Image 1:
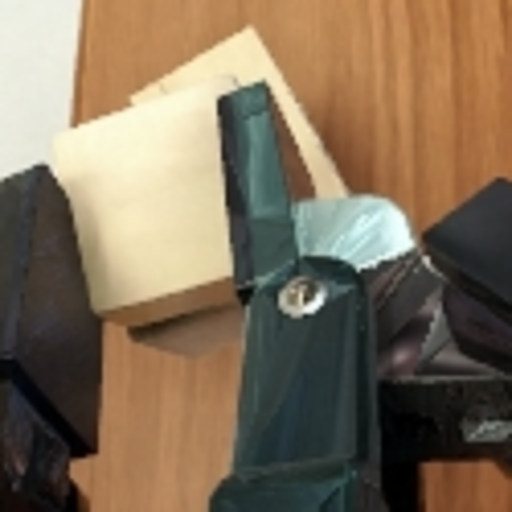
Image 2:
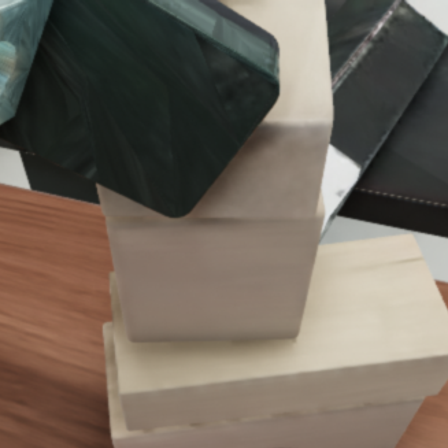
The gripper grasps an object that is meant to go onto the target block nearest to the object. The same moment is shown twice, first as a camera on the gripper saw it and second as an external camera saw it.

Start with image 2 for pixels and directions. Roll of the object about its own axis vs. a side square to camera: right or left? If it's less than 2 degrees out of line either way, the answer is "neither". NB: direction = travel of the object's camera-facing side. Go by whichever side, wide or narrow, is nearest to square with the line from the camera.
Left
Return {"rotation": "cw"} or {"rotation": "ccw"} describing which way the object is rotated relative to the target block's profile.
{"rotation": "cw"}
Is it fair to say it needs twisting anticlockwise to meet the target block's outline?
Yes
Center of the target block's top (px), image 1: (187, 220)
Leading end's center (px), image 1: (189, 217)
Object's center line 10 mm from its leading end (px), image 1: (168, 201)
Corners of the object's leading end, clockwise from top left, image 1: (87, 162), (256, 102), (305, 278), (120, 333)
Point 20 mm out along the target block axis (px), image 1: (141, 185)
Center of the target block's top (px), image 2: (211, 148)
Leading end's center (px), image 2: (212, 149)
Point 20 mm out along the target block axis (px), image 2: (213, 3)
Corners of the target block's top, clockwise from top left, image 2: (116, 96), (305, 84), (329, 212), (103, 222)
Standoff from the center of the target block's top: 0 mm
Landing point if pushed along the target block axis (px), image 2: (212, 150)
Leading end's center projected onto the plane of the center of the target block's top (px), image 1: (190, 217)
